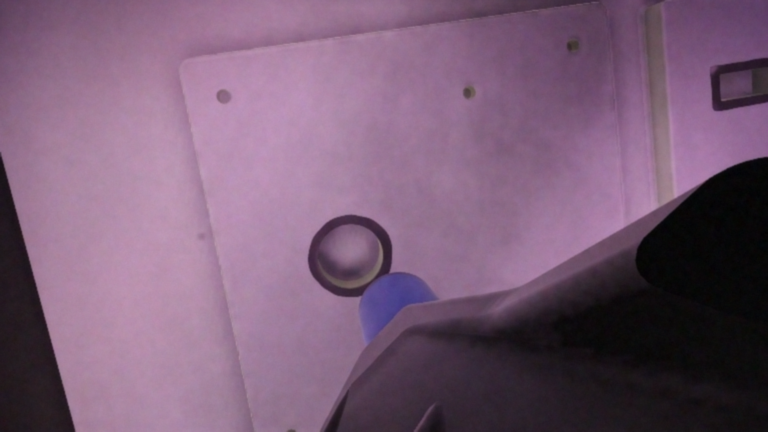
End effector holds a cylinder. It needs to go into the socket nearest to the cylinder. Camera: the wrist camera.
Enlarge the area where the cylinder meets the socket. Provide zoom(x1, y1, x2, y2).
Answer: zoom(260, 200, 480, 420)
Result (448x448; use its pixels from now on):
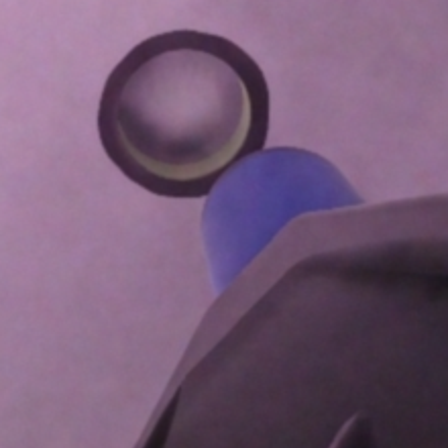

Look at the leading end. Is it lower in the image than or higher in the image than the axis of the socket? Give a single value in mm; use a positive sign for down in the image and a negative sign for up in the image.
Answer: 4.2

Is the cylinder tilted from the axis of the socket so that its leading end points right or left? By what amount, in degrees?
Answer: 1° right

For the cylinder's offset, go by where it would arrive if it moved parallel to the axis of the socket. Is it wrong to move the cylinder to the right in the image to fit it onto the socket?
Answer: Yes

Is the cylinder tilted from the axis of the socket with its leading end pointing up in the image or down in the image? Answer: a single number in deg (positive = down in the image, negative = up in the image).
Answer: 1
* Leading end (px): (280, 224)
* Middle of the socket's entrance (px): (184, 115)
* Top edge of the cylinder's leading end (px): (280, 145)
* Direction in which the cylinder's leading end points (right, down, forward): [-0.12, -0.12, 0.99]
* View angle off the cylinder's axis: 19°

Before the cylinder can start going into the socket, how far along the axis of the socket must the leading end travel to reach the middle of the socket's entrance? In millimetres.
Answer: Hard to tell when looking along the axis: about 29 to 44 mm. A look from the side would help.
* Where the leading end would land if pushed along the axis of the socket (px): (240, 145)
